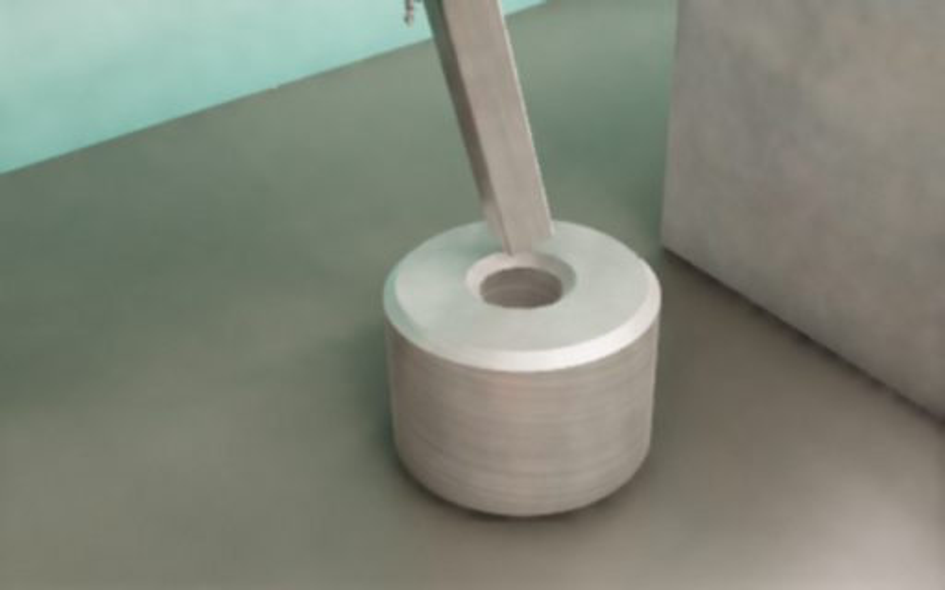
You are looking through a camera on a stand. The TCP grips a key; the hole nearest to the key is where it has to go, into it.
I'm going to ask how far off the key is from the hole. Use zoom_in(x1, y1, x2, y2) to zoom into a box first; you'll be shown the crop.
zoom_in(360, 0, 680, 320)
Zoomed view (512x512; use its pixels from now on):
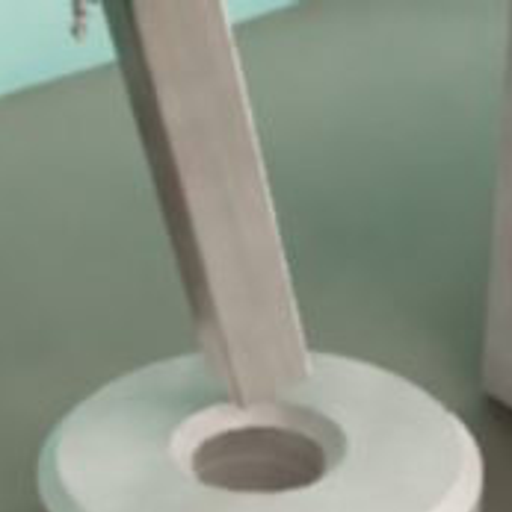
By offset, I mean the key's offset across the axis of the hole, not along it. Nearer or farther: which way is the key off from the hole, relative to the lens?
Farther
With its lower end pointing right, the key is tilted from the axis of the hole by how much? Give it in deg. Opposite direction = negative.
10.3
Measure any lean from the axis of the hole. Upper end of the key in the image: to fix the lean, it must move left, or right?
right
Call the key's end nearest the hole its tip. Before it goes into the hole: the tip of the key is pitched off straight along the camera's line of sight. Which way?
Away from the lens
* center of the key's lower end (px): (260, 374)
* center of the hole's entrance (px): (258, 444)
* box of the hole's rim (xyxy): [175, 403, 341, 489]
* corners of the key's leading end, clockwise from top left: (206, 369), (276, 333), (314, 379), (242, 416)
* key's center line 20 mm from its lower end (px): (220, 223)
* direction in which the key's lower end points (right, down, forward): [0.21, 0.65, 0.73]
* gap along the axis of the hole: 6.0 mm
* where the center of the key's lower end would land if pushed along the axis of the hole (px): (260, 426)
